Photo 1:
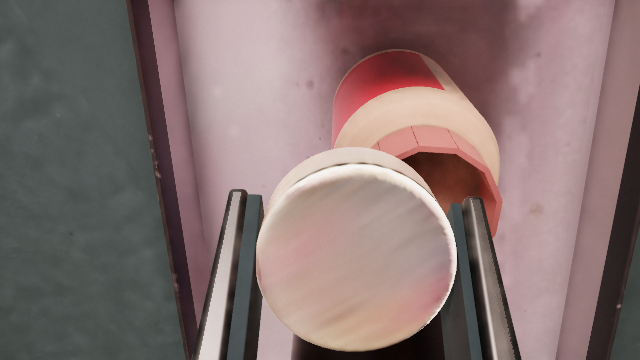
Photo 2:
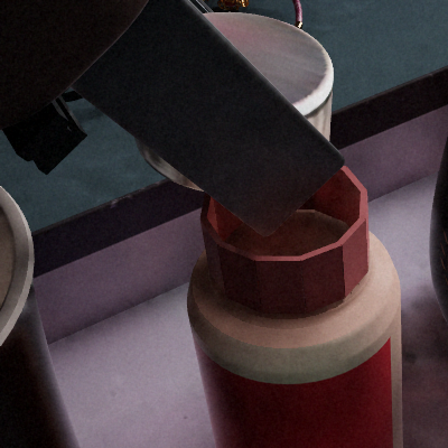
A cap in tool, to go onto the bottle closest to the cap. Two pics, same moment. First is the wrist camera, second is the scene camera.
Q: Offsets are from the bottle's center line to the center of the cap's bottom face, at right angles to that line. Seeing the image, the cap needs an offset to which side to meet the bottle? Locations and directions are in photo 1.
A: The right
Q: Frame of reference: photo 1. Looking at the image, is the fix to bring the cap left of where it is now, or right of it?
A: The fix is to bring it right.
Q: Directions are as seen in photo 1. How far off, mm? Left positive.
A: 19 mm
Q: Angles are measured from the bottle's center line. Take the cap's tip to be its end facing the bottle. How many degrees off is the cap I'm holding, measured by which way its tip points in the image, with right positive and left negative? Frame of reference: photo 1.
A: -2°
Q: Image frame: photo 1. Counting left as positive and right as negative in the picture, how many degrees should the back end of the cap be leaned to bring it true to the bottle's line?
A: 2°
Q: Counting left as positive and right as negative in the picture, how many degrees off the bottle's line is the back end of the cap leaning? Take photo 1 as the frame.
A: -2°
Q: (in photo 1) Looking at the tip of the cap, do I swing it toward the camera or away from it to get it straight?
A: Toward
